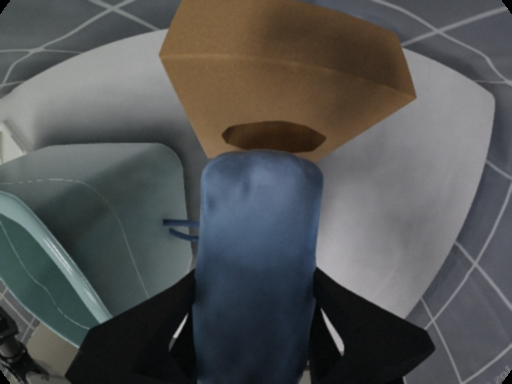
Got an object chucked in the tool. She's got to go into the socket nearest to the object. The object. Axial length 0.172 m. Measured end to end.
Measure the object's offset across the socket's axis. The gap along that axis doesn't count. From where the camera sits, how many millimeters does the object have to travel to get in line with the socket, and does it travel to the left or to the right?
5.1 mm, to the right

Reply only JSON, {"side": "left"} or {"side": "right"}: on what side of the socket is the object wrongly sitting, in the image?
{"side": "left"}

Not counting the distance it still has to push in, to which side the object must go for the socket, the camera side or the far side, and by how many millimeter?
To the far side, 15.3 mm.

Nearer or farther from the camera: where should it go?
farther

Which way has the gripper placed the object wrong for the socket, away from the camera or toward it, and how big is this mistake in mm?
Toward the camera, 15.3 mm.
